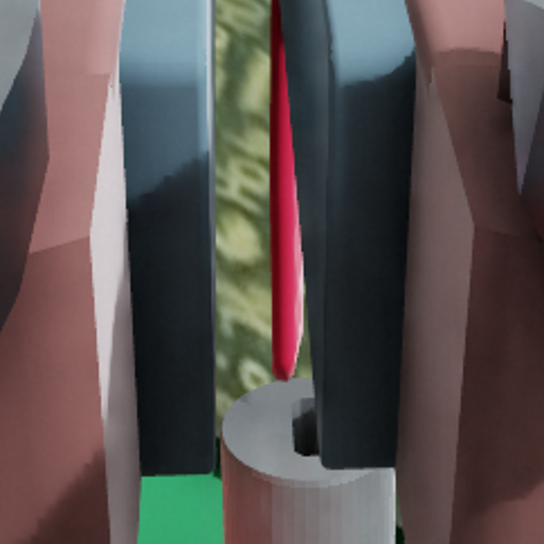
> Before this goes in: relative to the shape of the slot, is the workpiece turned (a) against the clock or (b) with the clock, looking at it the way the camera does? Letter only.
b
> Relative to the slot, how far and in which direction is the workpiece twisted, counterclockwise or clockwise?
It's twisted 12.1° clockwise.
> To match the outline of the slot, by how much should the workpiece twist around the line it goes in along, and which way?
Anticlockwise, 12.1°.
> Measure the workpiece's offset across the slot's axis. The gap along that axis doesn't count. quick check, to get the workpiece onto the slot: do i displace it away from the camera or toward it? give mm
toward the camera, 4.6 mm
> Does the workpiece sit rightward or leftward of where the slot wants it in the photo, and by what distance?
Leftward, 1.7 mm
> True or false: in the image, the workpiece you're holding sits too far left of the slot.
True
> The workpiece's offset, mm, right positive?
-1.7 mm
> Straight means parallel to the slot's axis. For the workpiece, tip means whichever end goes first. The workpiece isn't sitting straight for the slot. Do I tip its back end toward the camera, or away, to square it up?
Away
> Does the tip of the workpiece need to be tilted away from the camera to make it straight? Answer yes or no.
no
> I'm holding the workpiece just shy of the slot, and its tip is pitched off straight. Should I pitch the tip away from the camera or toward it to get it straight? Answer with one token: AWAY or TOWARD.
TOWARD
